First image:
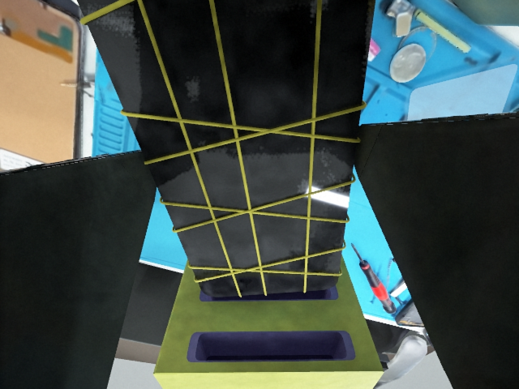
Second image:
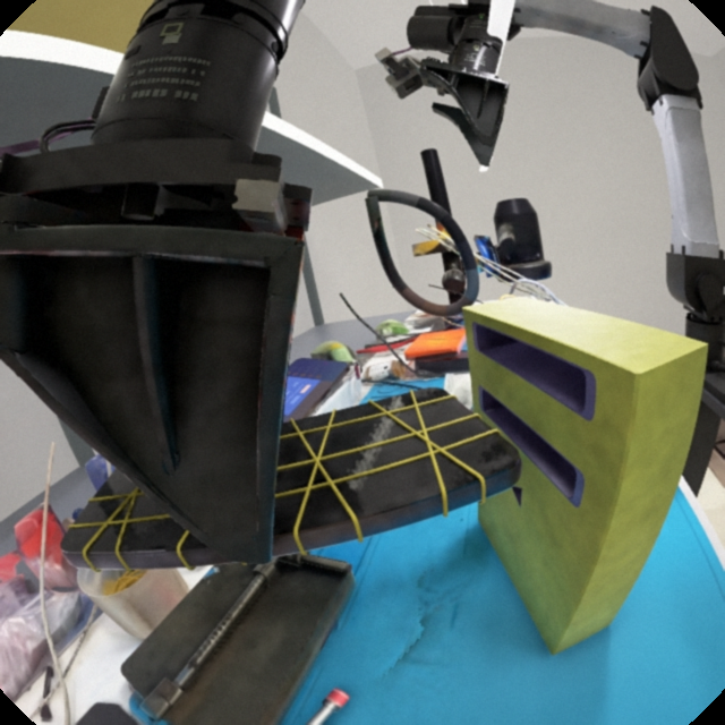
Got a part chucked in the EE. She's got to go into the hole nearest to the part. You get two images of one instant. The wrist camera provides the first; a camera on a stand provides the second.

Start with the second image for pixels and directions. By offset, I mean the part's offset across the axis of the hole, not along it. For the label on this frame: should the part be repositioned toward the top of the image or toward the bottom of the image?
Bottom
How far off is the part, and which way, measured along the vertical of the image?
10 mm toward the top
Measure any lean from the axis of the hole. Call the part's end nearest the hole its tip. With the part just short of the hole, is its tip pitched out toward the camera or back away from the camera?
Back away from the camera
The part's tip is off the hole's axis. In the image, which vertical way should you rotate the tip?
Down
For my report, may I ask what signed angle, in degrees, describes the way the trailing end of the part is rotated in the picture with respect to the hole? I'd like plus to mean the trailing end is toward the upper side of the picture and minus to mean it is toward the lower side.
-2°
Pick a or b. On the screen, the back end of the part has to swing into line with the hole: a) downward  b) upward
b
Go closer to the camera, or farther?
Farther.
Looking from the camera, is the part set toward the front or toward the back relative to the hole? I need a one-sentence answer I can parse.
It is set toward the front.
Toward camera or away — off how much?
6 mm toward the camera.
